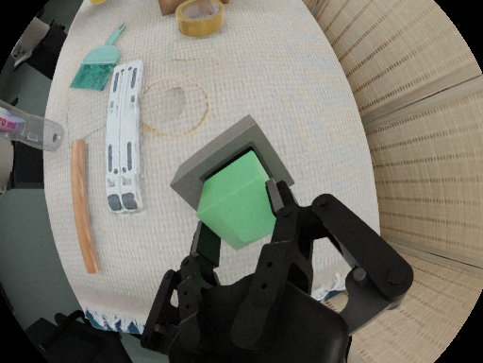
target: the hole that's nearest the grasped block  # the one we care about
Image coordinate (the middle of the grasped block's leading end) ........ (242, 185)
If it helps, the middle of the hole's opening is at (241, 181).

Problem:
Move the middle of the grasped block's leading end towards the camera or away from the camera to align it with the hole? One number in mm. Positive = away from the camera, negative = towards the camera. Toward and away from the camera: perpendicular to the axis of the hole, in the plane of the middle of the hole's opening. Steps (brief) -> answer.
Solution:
Leading end at (242, 185), hole at (241, 181)
Gap along the axis ≈ 8.6 mm
Pushed straight in, it lands at (242, 181)
Its miss has a component of 0.1 px towards the camera
Scale that way ≈ 0.85 px/mm
Offset = 0.1 / 0.85 = 0.1 mm
Answer: 0.1
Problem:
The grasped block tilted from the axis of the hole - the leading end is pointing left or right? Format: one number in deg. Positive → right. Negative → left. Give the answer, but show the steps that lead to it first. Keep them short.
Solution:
Leading end at (242, 185)
50 mm back along its center line: (245, 220)
If it were straight, that would be at (248, 220)
The difference has a component of 3.6 px left
At about 1.33 px/mm, that's 3.6 / 1.33 = 2.7 mm
Its rear end leans asin(2.7 / 50) = 3° that way, so its leading end points right
Answer: 3
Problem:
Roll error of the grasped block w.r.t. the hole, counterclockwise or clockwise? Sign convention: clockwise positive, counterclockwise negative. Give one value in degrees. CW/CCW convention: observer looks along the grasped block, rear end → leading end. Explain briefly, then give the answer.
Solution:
Across its leading end, its midline runs from (220, 199) to (267, 170)
Matched to the hole, that would run from (220, 199) to (267, 170)
So it's rolled about 0°
Answer: 0
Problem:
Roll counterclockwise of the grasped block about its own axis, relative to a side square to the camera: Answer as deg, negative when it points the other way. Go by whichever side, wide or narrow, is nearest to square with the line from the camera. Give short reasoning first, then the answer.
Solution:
Across its leading end, its midline runs from (220, 199) to (267, 170)
Square to the camera, that would run from (214, 187) to (271, 183)
So it's rolled about 32° counterclockwise
Answer: 32
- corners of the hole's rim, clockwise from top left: (203, 178), (250, 145), (277, 184), (234, 211)
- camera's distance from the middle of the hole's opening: 18.6 cm
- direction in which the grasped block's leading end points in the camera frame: [-0.03, -0.50, 0.87]
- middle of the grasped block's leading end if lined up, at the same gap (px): (242, 186)
